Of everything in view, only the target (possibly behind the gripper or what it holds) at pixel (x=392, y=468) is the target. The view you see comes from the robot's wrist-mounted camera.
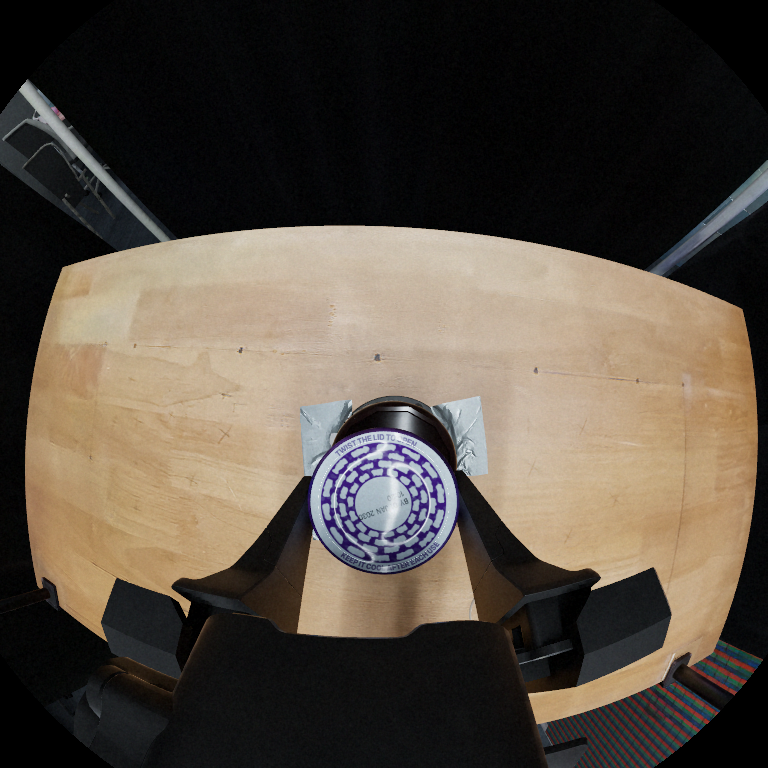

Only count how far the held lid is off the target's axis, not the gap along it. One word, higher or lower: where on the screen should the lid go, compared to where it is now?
higher
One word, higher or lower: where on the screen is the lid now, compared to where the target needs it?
lower
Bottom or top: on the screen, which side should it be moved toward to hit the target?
top
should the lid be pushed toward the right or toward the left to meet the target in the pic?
toward the right
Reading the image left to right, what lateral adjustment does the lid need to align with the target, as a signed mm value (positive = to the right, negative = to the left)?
+3.7 mm
